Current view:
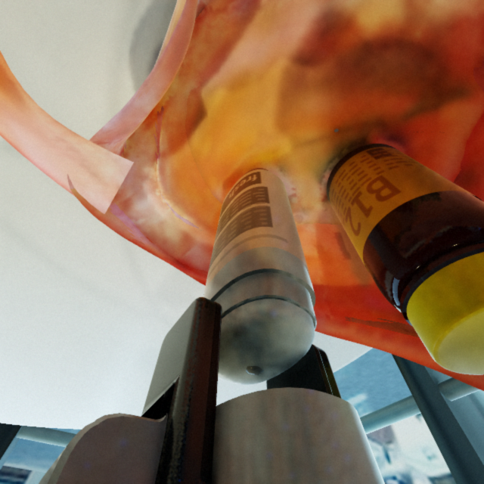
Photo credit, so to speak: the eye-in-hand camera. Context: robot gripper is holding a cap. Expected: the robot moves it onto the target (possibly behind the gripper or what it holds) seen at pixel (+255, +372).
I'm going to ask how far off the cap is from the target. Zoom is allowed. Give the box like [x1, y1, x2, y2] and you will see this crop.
[130, 214, 400, 484]
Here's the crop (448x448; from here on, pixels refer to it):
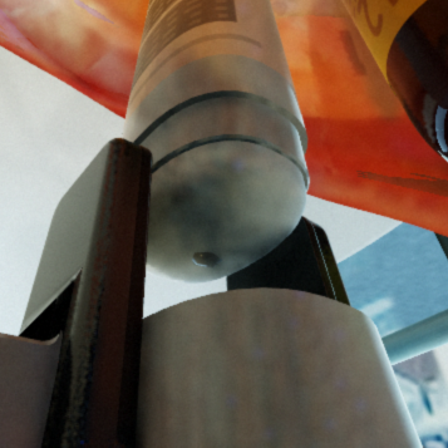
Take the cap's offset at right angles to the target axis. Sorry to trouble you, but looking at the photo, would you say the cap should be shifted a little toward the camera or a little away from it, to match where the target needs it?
away
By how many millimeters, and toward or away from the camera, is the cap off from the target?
5 mm toward the camera.
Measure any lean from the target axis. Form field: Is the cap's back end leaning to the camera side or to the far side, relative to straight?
The back end leans 2° to the camera side.
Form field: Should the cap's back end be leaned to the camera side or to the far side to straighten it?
The back end should be leaned 2° to the far side.
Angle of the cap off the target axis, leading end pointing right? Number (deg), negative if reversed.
-4
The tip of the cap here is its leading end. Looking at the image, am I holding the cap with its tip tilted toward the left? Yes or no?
Yes
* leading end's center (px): (208, 376)
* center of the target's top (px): (207, 262)
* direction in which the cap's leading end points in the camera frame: [-0.04, -0.55, 0.84]
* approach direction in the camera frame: [0.02, -0.58, 0.81]
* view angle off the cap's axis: 72°
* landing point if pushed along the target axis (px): (206, 245)
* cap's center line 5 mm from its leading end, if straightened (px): (209, 430)
